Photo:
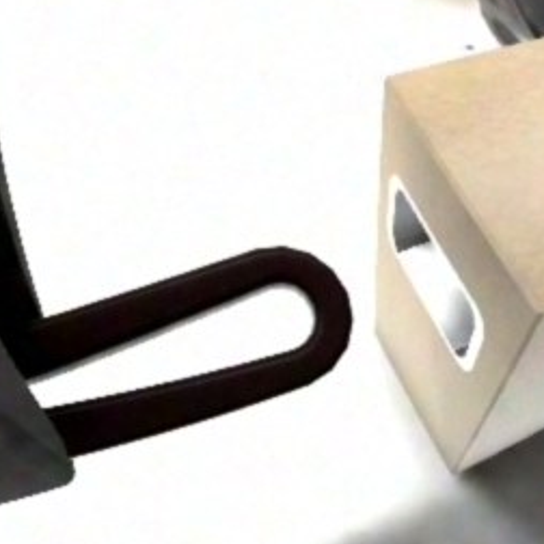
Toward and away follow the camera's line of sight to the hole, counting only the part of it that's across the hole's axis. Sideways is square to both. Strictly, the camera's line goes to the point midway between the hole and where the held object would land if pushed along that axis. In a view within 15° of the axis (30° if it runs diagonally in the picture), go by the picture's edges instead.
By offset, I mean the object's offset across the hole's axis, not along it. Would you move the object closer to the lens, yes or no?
No

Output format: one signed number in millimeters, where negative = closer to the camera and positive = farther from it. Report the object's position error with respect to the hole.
-5.9

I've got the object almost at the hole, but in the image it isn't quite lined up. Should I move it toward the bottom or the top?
bottom
